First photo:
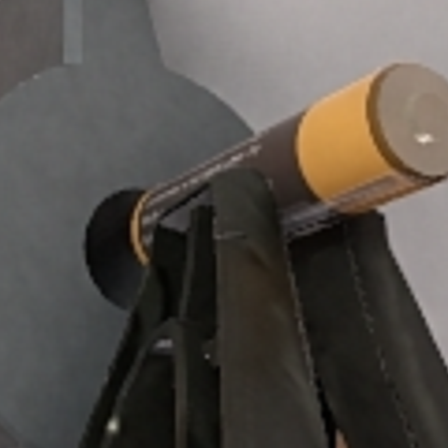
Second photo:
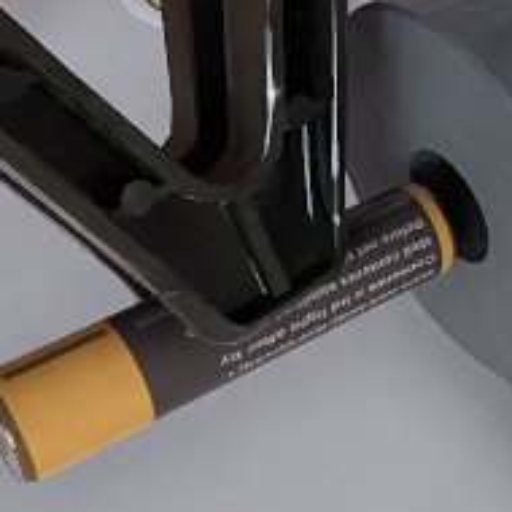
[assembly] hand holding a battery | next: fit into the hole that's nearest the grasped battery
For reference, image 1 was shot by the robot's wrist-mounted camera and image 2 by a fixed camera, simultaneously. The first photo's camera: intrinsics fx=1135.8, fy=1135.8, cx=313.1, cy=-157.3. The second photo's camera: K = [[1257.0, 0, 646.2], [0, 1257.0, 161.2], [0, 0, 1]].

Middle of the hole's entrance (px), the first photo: [140, 249]
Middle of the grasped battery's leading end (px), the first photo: [171, 233]
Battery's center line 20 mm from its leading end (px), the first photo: [269, 188]
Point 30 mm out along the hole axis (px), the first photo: [297, 157]
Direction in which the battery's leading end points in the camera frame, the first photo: [-0.56, 0.45, 0.70]
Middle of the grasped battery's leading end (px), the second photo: [430, 224]
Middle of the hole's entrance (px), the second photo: [448, 207]
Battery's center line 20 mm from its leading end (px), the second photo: [255, 309]
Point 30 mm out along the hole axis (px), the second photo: [176, 359]
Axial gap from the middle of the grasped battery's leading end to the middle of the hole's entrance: 1.1 mm
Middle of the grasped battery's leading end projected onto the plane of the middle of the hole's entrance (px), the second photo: [439, 219]
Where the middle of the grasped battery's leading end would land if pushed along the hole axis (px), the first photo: [166, 236]
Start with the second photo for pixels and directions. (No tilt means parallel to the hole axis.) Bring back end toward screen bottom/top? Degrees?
Toward screen bottom, 3°
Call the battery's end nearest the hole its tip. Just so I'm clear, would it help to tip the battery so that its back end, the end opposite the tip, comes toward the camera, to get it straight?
No
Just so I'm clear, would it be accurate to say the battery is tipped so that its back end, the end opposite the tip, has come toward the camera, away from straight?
Yes
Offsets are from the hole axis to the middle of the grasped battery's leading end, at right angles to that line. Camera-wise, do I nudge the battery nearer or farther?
nearer
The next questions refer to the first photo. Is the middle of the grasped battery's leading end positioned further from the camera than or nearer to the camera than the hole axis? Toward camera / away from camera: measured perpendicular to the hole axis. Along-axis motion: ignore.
Further
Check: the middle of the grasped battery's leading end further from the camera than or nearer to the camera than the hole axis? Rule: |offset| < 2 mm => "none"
Further
